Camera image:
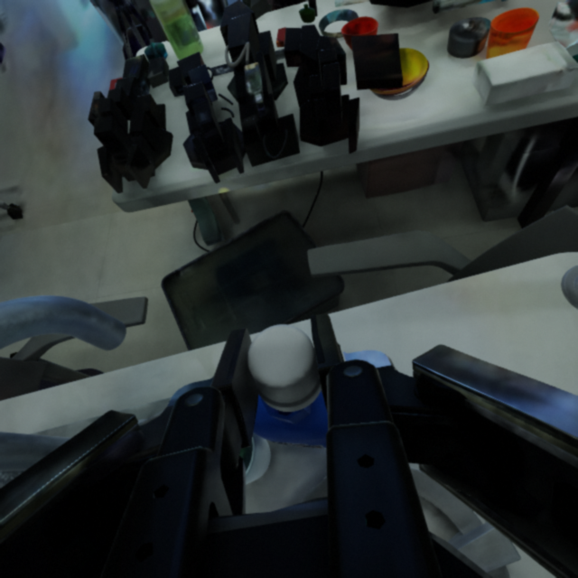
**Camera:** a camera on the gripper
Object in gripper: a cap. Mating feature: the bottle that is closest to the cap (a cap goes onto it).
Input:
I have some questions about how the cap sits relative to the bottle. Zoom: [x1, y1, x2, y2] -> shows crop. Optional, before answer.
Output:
[210, 320, 350, 460]
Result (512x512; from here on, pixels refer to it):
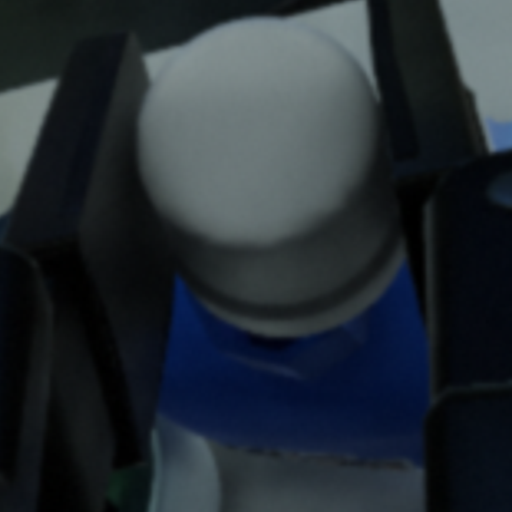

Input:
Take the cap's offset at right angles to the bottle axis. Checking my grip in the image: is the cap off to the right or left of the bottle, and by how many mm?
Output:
Right, 6 mm

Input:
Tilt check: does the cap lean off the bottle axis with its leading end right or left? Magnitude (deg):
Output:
3° left

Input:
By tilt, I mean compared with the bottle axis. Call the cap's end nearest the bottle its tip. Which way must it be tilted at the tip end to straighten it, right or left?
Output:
right

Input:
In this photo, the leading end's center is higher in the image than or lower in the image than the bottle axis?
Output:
higher

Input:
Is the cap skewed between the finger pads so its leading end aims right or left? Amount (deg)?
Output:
1° left

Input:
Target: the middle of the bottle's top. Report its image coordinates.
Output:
(268, 273)

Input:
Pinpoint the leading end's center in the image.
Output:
(289, 208)

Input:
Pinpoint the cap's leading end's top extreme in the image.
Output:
(291, 90)

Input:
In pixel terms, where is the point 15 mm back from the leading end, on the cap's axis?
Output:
(268, 156)

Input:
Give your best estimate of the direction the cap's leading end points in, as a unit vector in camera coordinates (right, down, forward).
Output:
[0.13, 0.53, 0.84]

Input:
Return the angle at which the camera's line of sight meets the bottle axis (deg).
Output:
15

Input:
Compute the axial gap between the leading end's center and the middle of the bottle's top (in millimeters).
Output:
20

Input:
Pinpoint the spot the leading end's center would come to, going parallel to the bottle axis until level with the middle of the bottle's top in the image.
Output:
(322, 244)
